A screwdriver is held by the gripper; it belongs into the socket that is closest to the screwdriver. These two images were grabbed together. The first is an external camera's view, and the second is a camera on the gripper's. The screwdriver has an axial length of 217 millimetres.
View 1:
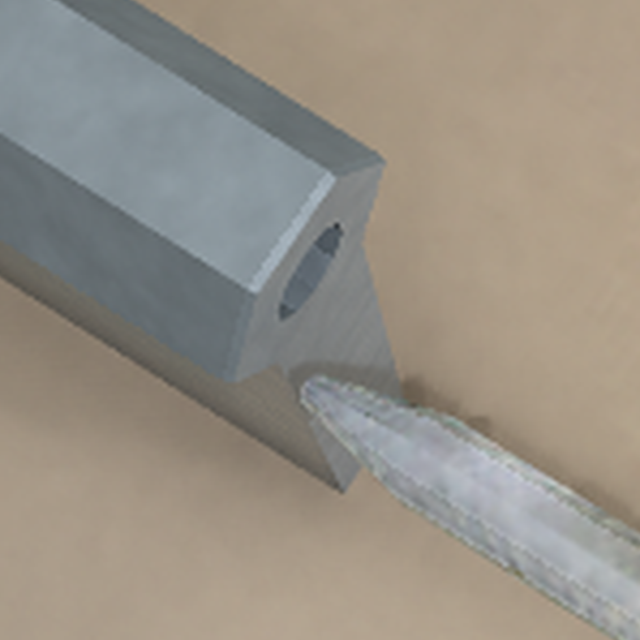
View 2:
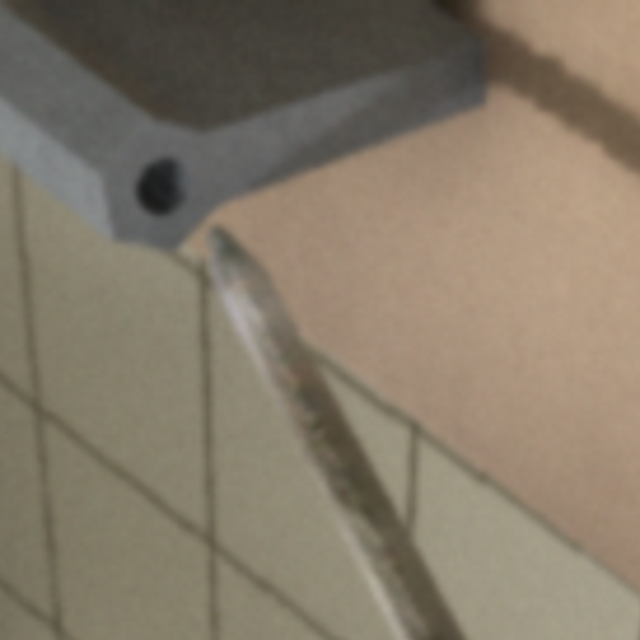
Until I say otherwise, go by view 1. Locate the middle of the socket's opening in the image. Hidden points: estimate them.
(310, 272)
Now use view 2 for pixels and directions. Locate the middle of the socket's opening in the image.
(163, 187)
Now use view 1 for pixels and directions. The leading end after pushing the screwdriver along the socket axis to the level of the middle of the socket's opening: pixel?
(267, 361)
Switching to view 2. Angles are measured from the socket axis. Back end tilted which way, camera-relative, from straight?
Toward the camera.
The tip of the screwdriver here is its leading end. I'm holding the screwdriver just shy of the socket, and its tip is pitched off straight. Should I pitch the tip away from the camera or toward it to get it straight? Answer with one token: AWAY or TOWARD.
TOWARD
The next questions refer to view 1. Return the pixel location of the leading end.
(312, 389)
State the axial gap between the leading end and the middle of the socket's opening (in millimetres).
3
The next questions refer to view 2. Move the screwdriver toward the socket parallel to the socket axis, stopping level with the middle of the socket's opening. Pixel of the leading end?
(198, 219)
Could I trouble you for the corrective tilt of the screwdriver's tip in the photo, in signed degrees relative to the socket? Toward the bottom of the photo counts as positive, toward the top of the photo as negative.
+16.4°
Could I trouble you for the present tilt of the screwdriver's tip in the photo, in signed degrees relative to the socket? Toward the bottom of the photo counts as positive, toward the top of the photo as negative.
-16.4°
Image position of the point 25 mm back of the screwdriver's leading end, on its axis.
(298, 386)
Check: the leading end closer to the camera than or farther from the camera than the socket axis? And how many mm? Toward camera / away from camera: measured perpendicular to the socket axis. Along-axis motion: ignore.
6 mm farther
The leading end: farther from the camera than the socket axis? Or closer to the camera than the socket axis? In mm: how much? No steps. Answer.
6 mm farther
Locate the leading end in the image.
(216, 233)
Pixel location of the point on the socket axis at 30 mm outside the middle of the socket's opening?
(355, 334)
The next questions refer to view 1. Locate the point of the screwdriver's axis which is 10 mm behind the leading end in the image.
(446, 473)
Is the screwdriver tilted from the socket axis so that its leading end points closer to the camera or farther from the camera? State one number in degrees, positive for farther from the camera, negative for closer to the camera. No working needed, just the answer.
19.1
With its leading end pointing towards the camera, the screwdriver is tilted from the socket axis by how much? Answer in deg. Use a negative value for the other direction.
-19.1
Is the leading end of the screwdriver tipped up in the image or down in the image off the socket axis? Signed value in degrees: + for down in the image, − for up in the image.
0.6
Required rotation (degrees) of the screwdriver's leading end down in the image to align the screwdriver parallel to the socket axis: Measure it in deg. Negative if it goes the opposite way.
-0.6
